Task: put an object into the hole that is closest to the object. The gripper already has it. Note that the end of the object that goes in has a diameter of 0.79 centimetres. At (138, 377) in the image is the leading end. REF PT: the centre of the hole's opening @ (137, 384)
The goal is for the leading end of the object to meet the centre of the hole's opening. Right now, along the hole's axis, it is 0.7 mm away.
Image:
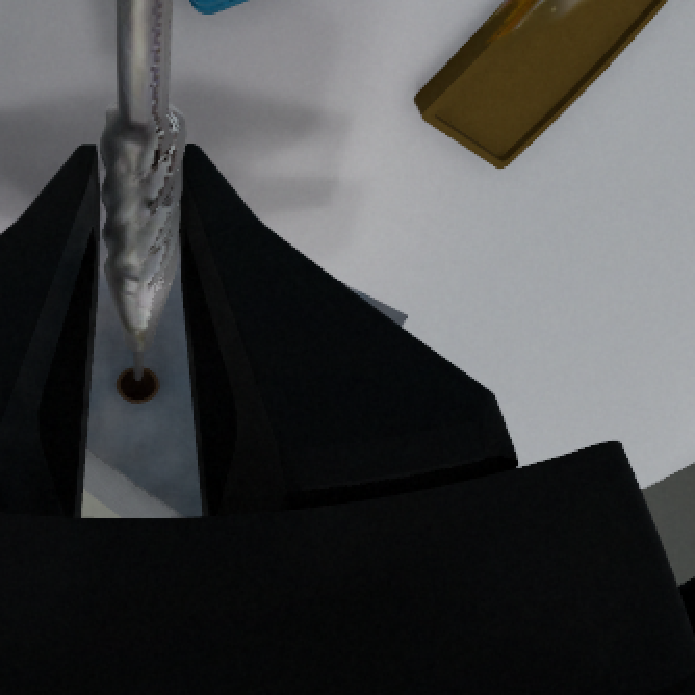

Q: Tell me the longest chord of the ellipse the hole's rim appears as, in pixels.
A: 35 px

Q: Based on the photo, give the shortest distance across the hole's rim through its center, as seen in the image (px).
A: 30 px

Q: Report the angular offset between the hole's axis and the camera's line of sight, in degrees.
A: 27°

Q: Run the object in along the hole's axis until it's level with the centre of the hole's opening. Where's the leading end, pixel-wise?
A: (138, 378)

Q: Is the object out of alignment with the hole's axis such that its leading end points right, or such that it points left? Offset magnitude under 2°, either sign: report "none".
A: none

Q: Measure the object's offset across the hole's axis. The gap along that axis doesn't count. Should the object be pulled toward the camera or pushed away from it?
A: pulled

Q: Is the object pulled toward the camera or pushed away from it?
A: pushed
